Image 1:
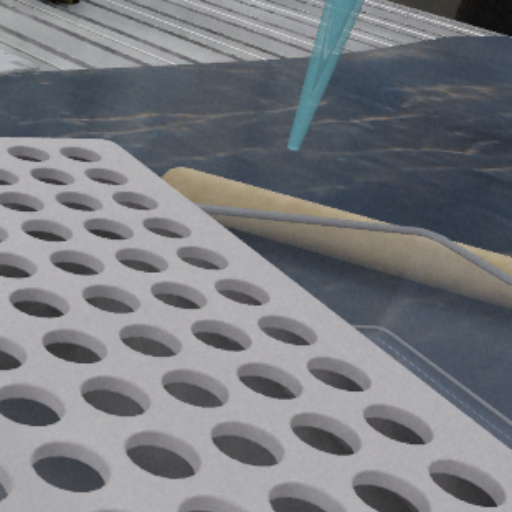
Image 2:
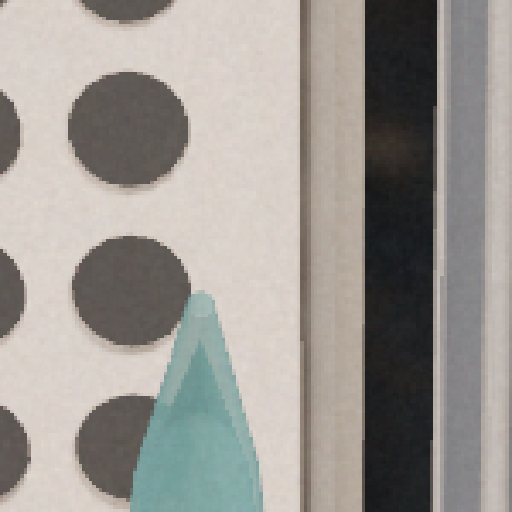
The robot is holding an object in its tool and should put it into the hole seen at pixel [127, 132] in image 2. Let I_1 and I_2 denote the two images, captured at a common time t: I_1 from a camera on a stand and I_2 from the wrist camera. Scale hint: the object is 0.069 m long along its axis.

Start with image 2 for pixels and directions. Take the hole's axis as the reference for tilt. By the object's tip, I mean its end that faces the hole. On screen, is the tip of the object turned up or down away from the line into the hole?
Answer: up

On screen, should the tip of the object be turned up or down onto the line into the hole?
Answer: down

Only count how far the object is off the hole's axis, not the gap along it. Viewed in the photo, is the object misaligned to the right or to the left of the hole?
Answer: Right

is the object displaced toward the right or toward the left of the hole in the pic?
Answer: toward the right

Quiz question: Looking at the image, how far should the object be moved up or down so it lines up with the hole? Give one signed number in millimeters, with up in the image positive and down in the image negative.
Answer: +6.2 mm

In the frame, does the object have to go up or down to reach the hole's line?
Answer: It has to go up in the frame.
